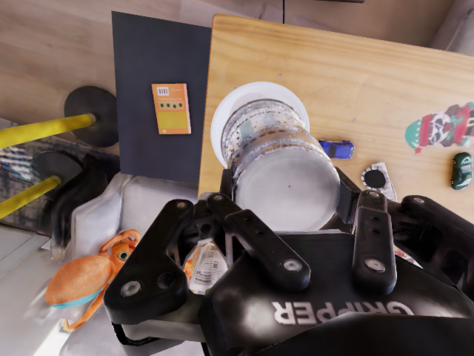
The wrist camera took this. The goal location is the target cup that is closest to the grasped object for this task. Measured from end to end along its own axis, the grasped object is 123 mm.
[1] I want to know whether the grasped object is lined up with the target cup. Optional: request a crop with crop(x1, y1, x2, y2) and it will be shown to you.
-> crop(170, 0, 390, 220)
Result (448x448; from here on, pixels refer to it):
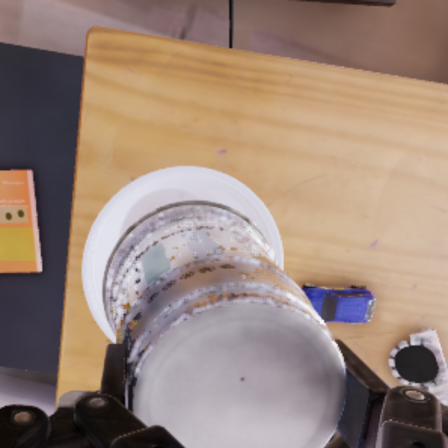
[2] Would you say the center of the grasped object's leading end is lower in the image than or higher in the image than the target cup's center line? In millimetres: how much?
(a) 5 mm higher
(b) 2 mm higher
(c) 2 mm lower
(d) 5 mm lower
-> d
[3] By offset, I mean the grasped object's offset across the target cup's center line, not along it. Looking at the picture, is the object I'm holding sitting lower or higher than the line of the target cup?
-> lower
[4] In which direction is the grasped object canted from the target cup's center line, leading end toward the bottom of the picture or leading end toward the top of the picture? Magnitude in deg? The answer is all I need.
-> up, 1°
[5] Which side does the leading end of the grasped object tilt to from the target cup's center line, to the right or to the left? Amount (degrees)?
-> left, 1°
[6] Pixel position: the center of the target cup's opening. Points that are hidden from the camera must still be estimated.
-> (182, 275)
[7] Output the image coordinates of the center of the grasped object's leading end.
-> (190, 293)
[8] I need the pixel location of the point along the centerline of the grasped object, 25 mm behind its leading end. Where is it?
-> (196, 306)
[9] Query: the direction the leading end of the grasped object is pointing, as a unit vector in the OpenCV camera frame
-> [0.00, -0.41, 0.91]
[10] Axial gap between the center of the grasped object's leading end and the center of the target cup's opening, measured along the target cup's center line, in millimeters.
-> Hard to tell when looking along the axis: about 9 to 37 mm. A look from the side would settle it.
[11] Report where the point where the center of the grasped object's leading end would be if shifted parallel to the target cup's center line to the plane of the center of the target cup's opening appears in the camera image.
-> (186, 284)
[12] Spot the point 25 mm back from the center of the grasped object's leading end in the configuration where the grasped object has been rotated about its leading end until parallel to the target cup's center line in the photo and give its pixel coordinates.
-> (195, 305)
